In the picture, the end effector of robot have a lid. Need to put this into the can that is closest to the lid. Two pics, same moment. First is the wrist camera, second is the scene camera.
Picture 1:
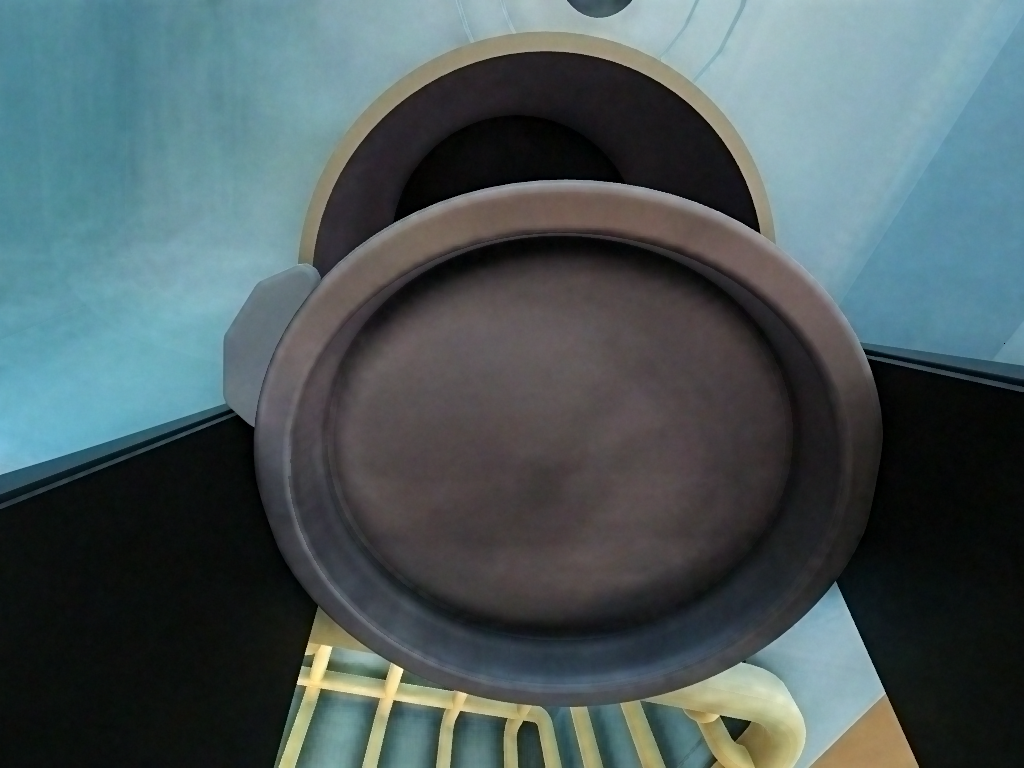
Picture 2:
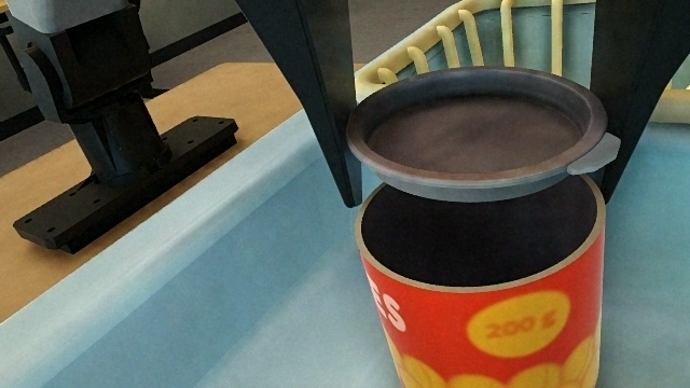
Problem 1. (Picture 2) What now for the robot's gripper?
Tilt the lid's tail end 5° left and 2° to the far side, pivoting on its leading end. Move the lid 2 mm left and 16 mm to the near side. Then guide it straight in.
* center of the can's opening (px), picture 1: (540, 318)
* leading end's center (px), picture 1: (553, 468)
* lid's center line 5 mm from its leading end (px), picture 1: (554, 493)
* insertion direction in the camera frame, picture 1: [-0.05, -0.42, 0.91]
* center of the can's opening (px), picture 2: (472, 208)
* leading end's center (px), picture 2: (469, 141)
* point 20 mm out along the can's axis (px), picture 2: (463, 140)
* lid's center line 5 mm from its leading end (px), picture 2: (469, 124)
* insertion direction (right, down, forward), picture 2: [0.23, 0.83, 0.50]
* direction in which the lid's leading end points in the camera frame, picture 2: [0.15, 0.82, 0.55]
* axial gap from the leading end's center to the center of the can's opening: 11 mm
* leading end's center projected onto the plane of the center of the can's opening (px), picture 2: (474, 176)
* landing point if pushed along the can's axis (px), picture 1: (543, 424)
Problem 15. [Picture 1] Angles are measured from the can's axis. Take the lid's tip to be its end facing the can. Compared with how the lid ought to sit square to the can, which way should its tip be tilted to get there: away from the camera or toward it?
Toward it
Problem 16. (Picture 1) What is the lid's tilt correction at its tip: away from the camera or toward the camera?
The tip needs 3° toward the camera.
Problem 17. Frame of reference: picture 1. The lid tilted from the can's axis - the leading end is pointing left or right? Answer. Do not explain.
right
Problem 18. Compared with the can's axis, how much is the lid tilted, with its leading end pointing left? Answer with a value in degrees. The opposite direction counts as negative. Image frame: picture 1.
-5
